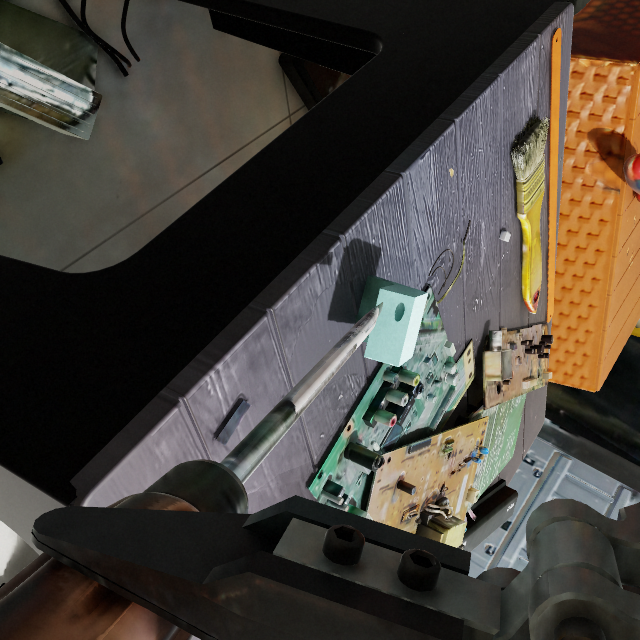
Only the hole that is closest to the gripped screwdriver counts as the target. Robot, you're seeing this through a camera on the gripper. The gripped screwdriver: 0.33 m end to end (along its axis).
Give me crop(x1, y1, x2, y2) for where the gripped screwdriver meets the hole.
crop(340, 270, 440, 370)
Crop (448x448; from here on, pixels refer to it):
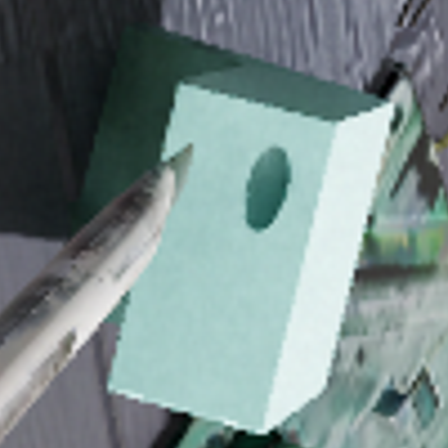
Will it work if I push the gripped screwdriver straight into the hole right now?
Not yet. Swing the gripped screwdriver's tail end 4.1° to the left and 5.7° toward the top of the picture, pivoting on its leading end. Shift the gripped screwdriver 6.6 mm to the right and 2.9 mm toward the bottom of the picture. Then push it straight in.
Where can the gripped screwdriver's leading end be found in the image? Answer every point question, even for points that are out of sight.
[185, 169]
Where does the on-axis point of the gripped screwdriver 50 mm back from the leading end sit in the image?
[97, 268]
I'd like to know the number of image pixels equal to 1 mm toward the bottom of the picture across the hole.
9.1
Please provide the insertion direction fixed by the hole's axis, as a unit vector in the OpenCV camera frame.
[0.31, -0.10, 0.94]
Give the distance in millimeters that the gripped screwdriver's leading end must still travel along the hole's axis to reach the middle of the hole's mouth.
Unclear from nearly end-on: about 0 to 30 mm. A side view would help.
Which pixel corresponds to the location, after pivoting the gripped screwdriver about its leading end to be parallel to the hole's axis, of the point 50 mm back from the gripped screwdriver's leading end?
[59, 214]
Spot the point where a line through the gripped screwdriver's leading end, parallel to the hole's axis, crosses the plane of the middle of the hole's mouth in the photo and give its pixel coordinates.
[208, 161]
